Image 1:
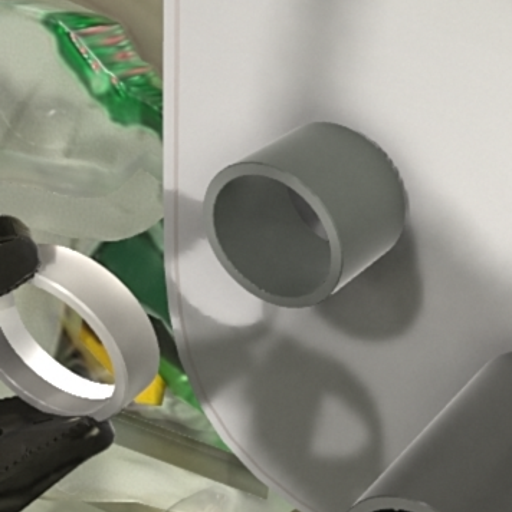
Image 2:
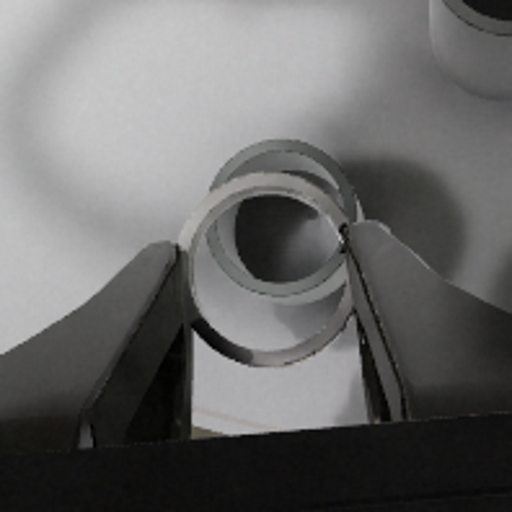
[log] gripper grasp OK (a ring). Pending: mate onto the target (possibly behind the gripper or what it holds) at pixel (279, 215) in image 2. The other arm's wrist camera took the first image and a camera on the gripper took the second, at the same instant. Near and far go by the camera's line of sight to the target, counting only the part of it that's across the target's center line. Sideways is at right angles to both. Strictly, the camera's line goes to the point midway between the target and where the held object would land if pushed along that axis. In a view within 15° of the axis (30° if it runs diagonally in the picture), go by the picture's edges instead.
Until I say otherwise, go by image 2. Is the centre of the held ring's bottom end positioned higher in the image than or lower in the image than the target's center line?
lower
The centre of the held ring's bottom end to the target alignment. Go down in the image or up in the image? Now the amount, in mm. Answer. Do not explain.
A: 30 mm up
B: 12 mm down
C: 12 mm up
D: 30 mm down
C
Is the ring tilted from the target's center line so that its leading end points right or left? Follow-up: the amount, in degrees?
left, 4°
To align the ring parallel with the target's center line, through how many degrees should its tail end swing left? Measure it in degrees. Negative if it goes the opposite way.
4
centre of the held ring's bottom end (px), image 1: (81, 322)
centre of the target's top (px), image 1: (271, 238)
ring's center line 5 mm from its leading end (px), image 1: (58, 339)
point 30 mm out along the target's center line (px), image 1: (155, 315)
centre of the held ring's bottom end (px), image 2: (270, 272)
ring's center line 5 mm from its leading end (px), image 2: (268, 269)
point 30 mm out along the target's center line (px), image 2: (257, 191)
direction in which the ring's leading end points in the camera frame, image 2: [0.04, 0.34, 0.94]
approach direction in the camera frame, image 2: [0.11, 0.34, 0.94]
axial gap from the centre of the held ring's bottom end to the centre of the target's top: 32 mm
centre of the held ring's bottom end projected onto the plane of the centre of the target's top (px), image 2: (293, 288)
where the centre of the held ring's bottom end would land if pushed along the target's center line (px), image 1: (211, 240)
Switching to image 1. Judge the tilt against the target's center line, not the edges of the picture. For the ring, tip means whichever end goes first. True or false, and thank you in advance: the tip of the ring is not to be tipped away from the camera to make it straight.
False
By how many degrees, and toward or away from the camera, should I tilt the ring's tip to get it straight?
2 degrees, away from the camera.
